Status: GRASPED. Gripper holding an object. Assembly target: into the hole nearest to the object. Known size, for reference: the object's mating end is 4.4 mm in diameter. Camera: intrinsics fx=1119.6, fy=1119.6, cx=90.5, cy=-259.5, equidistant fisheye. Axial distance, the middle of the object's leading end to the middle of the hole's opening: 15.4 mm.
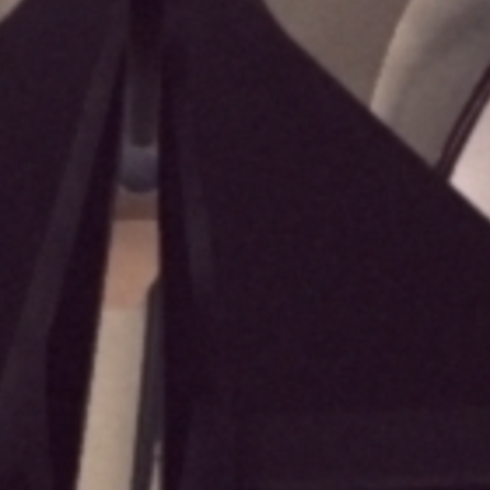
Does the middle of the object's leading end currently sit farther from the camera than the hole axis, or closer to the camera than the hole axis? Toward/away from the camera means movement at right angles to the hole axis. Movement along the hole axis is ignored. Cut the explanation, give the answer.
Closer

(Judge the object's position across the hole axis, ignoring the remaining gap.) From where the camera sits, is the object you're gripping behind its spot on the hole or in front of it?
In front

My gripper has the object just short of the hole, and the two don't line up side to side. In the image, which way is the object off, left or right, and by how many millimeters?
Left, 1 mm

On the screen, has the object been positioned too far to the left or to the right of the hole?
It has been positioned too far to the left.

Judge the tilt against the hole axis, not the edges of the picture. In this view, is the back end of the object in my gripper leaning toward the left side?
Yes

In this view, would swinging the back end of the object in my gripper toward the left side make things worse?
Yes
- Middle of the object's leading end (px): (142, 136)
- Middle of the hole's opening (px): (139, 171)
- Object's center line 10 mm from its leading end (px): (144, 95)
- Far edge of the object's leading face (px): (146, 121)
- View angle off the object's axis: 28°
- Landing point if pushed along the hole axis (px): (125, 189)
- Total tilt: 7°
